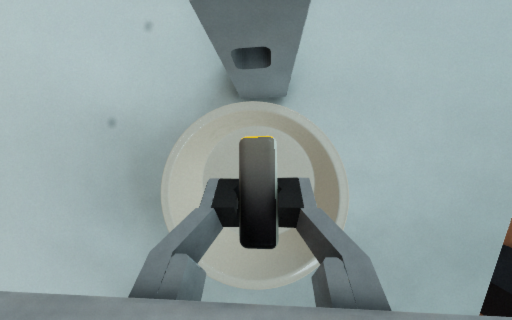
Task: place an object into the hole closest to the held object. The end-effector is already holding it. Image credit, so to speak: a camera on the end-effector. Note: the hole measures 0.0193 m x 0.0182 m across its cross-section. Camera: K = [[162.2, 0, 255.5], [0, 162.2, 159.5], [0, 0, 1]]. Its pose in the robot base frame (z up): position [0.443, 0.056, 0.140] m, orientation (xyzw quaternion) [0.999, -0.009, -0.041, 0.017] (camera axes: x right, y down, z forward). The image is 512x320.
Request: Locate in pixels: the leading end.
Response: (258, 138)
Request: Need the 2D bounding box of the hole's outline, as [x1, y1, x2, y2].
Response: [230, 46, 271, 69]
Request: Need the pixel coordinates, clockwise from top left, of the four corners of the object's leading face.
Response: (239, 135), (274, 134), (274, 140), (244, 141)
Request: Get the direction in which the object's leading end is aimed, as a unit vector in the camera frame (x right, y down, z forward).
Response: [-0.01, -1.00, 0.07]
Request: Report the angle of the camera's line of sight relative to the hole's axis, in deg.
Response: 60
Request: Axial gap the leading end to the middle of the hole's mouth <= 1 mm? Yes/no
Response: no
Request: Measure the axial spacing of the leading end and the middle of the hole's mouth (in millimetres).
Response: 39.8
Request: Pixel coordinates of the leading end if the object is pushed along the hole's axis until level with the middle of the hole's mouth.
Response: (256, 58)
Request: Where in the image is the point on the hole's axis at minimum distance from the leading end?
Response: (253, 138)
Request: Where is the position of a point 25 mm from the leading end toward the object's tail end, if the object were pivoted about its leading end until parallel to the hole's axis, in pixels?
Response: (259, 187)
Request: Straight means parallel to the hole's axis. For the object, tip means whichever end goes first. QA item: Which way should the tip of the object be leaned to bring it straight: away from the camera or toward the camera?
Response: The tip should be leaned 6° toward the camera.
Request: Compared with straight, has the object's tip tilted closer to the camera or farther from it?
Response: Farther from the camera.
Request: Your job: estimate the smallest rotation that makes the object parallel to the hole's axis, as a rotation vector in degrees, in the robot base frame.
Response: [6, 0, 0]
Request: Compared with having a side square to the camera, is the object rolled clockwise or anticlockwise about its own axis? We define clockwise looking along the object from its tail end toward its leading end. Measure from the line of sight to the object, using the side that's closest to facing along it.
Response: anticlockwise
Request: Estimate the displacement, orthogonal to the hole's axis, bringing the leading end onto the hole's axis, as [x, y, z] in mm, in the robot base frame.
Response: [-2.6, 0.0, -0.7]
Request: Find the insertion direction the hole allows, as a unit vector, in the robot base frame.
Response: [0.00, 1.00, 0.00]
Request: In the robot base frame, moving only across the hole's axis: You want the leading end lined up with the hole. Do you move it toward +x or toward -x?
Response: -x
